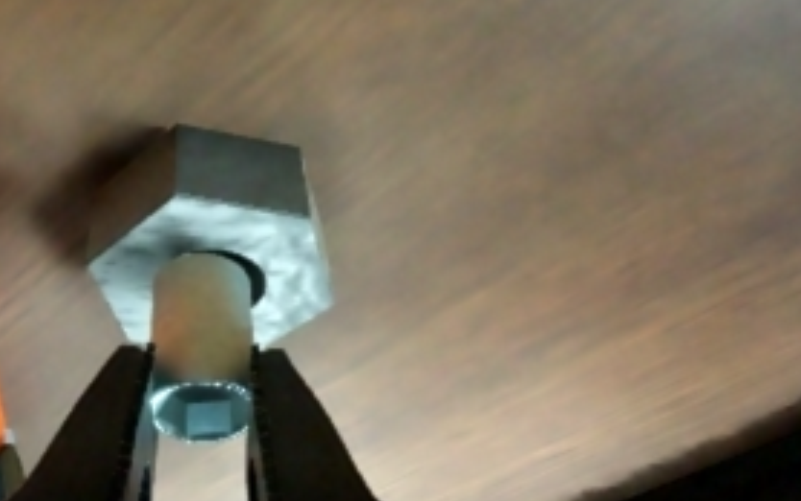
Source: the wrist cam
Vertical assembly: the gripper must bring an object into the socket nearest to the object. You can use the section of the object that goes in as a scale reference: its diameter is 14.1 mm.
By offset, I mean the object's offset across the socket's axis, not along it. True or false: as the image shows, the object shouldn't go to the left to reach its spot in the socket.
True
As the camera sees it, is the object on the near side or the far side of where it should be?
the near side
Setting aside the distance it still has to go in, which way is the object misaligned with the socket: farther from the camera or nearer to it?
Nearer
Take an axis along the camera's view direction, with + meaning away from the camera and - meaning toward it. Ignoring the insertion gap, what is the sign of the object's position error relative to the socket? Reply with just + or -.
-
